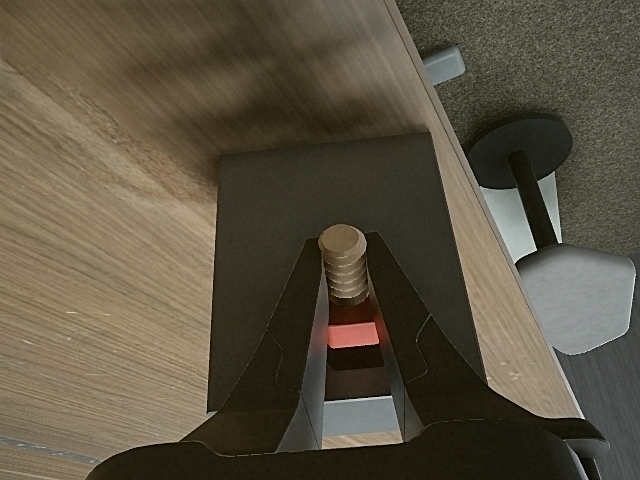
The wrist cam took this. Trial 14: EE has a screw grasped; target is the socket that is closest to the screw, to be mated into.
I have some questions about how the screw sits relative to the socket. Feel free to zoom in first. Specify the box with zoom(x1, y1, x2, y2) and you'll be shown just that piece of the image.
zoom(250, 210, 480, 440)
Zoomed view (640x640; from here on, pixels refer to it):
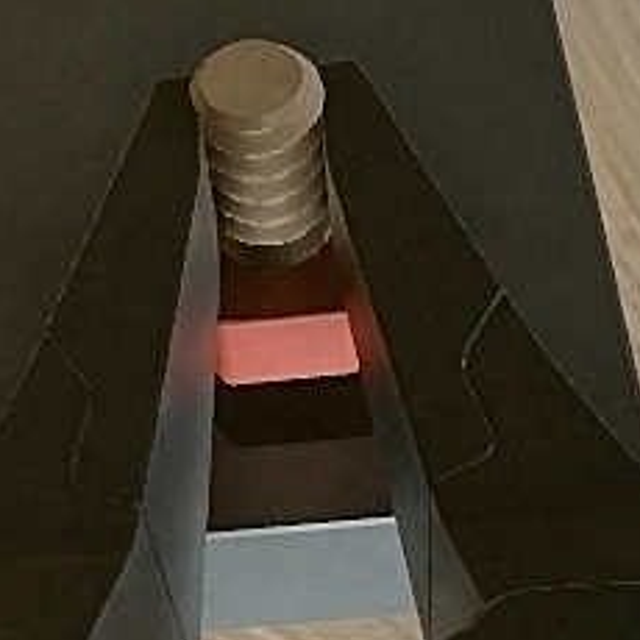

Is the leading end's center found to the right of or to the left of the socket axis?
Left

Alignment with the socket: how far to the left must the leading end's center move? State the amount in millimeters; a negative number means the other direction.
-0.7

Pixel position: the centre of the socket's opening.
(293, 323)

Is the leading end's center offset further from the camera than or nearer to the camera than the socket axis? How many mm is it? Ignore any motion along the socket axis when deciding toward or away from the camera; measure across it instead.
2.5 mm further

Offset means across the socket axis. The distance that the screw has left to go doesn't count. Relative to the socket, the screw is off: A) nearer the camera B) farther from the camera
B

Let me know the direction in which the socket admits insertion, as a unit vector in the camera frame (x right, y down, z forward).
[0.10, 0.54, 0.83]

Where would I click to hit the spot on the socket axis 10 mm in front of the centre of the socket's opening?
(289, 284)

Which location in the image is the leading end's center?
(283, 286)

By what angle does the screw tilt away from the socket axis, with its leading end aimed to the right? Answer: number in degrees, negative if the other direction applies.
0.7

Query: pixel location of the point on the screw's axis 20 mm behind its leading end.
(268, 174)

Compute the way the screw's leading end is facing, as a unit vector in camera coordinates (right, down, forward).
[0.12, 0.65, 0.75]

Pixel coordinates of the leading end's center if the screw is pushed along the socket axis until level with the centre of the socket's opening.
(285, 304)

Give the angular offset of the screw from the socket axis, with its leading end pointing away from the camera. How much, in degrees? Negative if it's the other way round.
-8.0

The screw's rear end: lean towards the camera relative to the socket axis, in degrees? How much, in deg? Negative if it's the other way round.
-8.0

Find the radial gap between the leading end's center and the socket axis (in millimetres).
2.6
